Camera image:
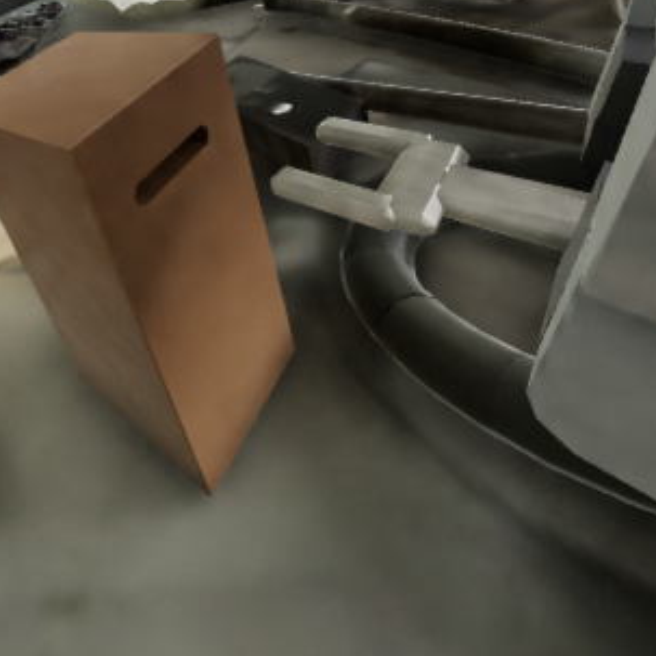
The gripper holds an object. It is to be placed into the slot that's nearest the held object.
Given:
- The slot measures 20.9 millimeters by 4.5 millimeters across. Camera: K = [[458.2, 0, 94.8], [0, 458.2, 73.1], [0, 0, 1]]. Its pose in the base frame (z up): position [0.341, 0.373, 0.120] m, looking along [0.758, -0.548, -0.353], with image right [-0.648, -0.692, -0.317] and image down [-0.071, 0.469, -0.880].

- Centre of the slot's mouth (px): [174, 163]
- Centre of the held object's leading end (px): [298, 152]
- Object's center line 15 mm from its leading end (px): [410, 180]
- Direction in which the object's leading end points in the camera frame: [-0.66, -0.12, 0.74]
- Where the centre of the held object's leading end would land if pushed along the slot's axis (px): [203, 132]
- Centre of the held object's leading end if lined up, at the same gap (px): [270, 190]
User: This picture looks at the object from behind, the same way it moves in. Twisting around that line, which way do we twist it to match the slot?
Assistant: Counterclockwise.
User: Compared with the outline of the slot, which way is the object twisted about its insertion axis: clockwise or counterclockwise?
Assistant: It's twisted clockwise.
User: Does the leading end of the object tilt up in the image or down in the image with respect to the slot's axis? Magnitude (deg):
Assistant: 2 degrees up
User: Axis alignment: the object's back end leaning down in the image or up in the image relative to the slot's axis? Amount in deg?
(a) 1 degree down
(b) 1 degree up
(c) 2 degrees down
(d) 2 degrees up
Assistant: c
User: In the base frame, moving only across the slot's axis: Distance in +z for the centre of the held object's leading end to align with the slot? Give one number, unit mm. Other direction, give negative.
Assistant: 0
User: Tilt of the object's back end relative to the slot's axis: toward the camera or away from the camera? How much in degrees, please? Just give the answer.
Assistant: 2 degrees away
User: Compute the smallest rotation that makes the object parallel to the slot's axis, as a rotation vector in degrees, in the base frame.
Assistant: [0, 3, 0]
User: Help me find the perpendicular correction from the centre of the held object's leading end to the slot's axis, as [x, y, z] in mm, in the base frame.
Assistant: [0.0, 9.2, -0.4]
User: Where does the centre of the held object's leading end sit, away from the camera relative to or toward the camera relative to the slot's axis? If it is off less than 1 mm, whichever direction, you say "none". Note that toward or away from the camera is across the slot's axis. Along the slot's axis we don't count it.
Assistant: Away
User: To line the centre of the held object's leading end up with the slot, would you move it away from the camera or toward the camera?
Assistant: Toward
